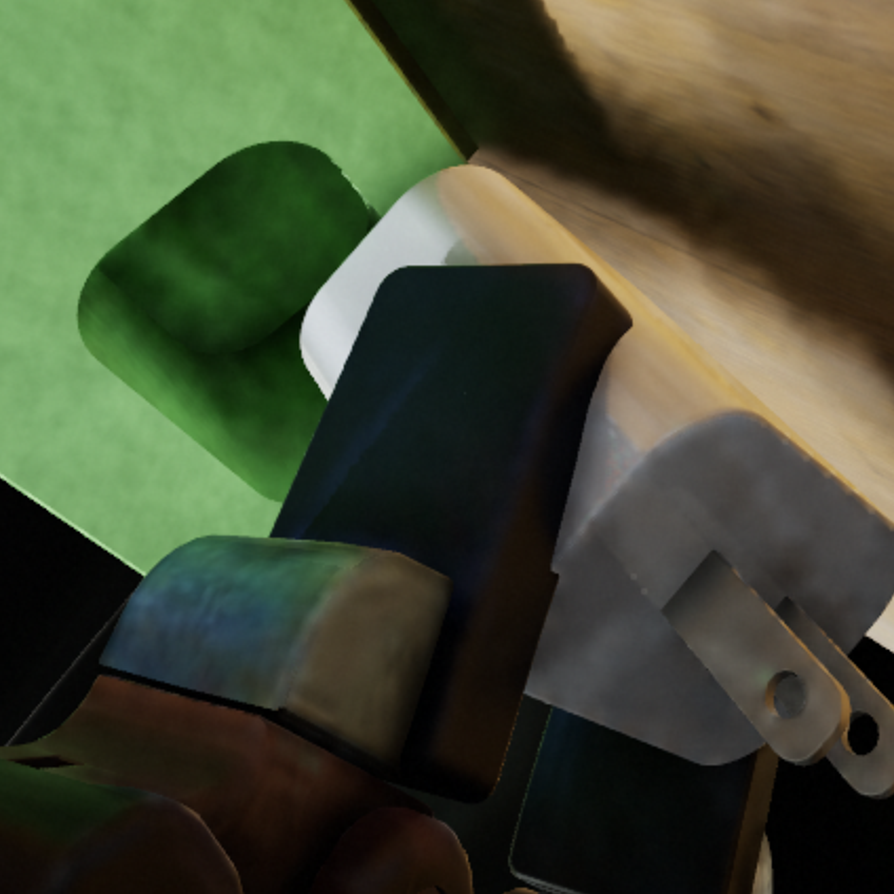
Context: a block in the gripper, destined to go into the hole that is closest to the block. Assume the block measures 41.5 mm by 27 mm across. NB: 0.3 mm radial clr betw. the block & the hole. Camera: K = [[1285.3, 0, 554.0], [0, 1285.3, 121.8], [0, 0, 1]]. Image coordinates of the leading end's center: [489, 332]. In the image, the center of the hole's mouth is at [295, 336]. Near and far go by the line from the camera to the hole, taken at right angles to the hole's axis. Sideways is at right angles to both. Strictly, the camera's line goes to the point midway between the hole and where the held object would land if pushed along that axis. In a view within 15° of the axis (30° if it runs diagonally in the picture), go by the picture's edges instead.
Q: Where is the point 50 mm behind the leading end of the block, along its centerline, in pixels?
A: [797, 682]

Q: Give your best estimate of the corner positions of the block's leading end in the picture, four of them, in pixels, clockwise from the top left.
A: [453, 134], [672, 318], [519, 495], [264, 349]

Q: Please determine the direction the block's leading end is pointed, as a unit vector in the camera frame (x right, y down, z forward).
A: [-0.50, -0.40, 0.76]

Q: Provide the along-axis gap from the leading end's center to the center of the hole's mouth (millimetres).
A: 3.3 mm

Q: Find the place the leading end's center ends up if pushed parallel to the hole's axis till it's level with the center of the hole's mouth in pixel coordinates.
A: [475, 315]

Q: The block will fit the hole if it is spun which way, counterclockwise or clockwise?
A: clockwise

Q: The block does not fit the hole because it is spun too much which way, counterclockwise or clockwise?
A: counterclockwise

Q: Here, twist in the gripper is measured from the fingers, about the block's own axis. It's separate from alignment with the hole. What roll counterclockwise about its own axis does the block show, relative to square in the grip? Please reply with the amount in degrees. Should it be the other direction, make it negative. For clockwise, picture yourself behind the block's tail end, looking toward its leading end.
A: 8

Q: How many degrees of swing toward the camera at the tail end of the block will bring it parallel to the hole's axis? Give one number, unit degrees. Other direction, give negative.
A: -1

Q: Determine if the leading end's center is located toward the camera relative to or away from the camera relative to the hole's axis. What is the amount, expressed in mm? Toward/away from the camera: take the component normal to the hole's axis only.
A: away, 13.1 mm

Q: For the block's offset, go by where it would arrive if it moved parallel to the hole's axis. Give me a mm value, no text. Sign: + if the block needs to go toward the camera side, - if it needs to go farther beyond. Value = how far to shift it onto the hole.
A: 13.1
